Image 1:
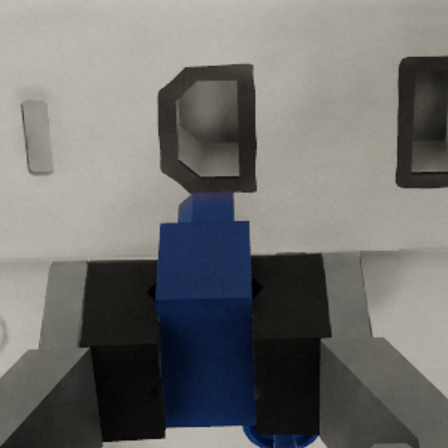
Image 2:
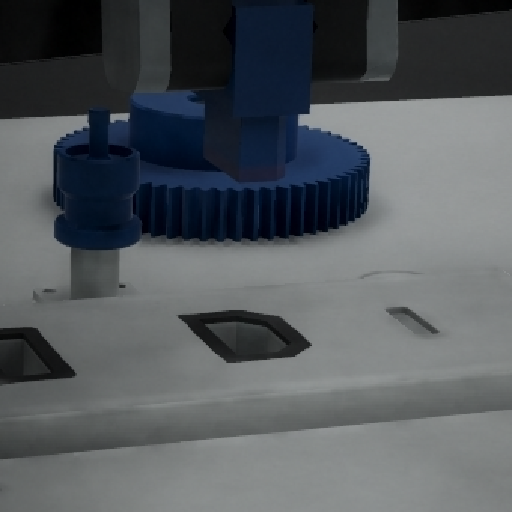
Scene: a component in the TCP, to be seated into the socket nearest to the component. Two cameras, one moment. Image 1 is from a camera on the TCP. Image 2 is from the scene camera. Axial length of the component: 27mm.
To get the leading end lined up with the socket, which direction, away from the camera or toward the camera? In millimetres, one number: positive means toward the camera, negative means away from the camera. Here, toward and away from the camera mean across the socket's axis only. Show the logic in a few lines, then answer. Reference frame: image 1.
Image 1: leading end at (207, 240), socket at (207, 131)
Image 2: leading end at (245, 168), socket at (248, 334)
Let g be the gap along the axis, d the offset away from image 1's camera, and s the offset to the right in image 1
s ≈ 0.1 mm
In image 1 it looks 15.9 mm out along the axis: 0.51 g + 0.86 d = 15.9
In image 2 it looks 25.2 mm out along the axis: 0.95 g + 0.3 d - 0.1 s = 25.2
Solving: g = 25.5 mm, d = 3.4 mm
Answer: +3.4
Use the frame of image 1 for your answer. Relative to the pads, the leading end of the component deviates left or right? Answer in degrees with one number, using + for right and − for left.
0
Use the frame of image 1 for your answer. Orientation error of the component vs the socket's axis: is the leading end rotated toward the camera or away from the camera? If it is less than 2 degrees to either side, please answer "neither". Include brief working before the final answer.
Leading end at (207, 240)
20 mm back along its center line: (207, 330)
If it were straight, that would be at (207, 329)
The difference has a component of 1.3 px away from the camera
At about 6.03 px/mm, that's 1.3 / 6.03 = 0.2 mm
Its back end leans asin(0.2 / 20) = 1° that way, so its leading end points toward the camera
Answer: neither
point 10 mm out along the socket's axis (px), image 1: (207, 164)
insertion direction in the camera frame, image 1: [0.00, -0.45, 0.89]
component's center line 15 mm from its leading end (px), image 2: (248, 71)
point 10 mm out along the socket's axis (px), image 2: (250, 272)
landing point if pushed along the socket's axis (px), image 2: (241, 327)
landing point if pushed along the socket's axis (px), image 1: (207, 149)
